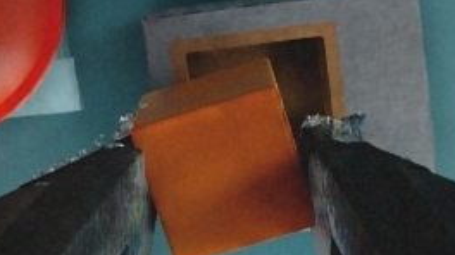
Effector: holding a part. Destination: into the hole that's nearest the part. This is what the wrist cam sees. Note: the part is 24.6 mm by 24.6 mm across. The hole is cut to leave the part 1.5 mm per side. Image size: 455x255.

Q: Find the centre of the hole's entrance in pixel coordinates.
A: [262, 114]

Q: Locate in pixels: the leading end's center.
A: [224, 136]

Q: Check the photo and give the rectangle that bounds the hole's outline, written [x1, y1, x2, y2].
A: [183, 35, 340, 191]

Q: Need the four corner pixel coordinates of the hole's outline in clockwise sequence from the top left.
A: [183, 53], [323, 35], [340, 174], [201, 191]

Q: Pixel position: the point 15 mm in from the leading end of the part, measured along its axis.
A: [224, 160]

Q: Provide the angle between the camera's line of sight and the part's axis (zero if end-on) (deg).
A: 16°

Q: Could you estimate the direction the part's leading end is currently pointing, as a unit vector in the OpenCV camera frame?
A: [0.01, -0.16, 0.99]

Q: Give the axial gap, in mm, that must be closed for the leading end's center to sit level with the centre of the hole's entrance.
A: Unclear when looking along the axis: probably 0 to 11 mm. A side view would help.

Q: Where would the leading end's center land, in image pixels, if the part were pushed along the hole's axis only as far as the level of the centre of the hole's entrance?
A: [223, 129]

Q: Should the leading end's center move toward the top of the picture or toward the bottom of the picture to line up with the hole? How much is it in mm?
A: Up, 3.0 mm

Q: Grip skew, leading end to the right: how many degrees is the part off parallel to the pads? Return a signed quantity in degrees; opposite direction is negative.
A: -1

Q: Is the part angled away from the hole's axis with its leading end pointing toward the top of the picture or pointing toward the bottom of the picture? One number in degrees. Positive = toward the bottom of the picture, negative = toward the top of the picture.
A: -5

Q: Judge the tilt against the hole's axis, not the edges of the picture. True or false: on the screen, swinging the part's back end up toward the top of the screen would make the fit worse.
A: False

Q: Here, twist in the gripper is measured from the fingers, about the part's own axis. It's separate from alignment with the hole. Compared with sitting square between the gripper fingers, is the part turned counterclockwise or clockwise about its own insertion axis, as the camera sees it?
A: Counterclockwise

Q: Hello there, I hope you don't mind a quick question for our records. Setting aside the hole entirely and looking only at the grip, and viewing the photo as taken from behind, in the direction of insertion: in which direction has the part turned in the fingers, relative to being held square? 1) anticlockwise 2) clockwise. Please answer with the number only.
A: 1

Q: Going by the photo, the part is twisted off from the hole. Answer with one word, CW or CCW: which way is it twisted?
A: CCW

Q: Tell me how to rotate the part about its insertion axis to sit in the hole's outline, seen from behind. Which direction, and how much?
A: Clockwise, 10 degrees

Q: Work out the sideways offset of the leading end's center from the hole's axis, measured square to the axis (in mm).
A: 8.1 mm
